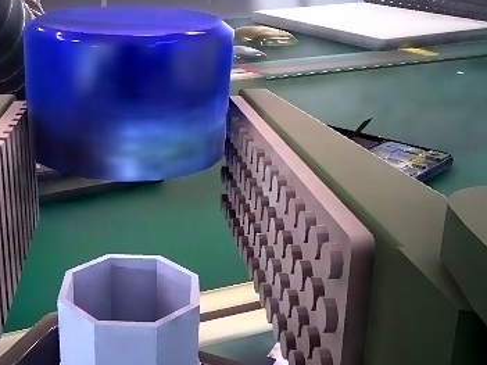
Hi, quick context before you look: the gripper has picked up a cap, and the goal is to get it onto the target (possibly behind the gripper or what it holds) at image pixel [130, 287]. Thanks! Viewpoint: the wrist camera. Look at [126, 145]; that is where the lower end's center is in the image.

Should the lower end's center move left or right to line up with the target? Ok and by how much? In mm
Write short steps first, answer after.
Lower end at [126, 145], target at [130, 287]
Gap along the axis ≈ 29.8 mm
Pushed straight on, it lands at [126, 292]
Its miss has a component of 3.1 px left
Scale that way ≈ 5.15 px/mm
Offset = 3.1 / 5.15 = 0.6 mm
Answer: 0.6 mm right
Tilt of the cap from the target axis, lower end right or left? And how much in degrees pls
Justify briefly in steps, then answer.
Lower end at [126, 145]
20 mm back along its center line: [128, 29]
If it were straight, that would be at [125, 29]
The difference has a component of 2.2 px right
At about 6.12 px/mm, that's 2.2 / 6.12 = 0.4 mm
Its rear end leans asin(0.4 / 20) = 1° that way, so its lower end points left
Answer: 1 degree left
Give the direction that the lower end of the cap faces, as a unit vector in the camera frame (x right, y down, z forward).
[0.00, 0.91, 0.41]
